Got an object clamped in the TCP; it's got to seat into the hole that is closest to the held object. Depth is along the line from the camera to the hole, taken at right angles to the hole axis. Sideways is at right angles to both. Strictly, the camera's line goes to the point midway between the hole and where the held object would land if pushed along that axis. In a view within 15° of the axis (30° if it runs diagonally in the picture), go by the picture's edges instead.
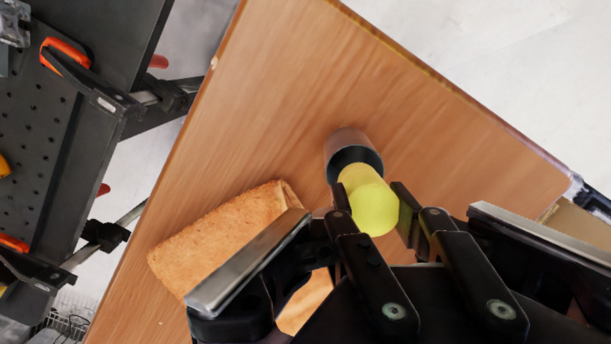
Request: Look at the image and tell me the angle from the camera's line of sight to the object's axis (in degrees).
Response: 17
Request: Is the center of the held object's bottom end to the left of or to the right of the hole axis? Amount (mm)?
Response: 0 mm
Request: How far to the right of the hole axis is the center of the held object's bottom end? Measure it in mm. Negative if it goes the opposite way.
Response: 0
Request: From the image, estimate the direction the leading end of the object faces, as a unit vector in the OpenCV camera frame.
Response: [0.05, -0.23, 0.97]
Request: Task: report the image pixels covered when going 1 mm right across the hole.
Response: 1.4
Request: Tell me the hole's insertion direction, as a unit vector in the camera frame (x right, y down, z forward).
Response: [0.04, -0.36, 0.93]
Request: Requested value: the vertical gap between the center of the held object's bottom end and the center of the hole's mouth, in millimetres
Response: 5
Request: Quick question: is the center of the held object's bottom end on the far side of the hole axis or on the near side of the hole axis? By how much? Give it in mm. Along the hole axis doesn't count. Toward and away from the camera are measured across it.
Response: 6 mm to the far side
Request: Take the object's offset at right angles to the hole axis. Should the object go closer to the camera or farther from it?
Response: Closer
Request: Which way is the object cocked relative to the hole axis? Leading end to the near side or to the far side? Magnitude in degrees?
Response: 8 deg to the far side
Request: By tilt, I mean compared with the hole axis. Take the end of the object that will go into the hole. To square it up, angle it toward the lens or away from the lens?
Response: Toward the lens
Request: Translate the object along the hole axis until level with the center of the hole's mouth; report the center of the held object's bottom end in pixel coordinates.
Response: (357, 179)
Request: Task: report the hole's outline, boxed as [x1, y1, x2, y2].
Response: [326, 145, 382, 197]
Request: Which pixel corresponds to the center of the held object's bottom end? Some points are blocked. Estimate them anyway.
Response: (357, 182)
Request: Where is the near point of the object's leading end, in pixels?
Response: (351, 163)
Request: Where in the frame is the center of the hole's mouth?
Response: (354, 172)
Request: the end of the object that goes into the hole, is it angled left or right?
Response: left
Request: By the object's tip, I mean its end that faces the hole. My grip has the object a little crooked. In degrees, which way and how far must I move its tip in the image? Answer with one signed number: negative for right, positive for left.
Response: -2°
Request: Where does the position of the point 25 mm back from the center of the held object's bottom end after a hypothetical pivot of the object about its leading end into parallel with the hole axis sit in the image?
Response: (363, 197)
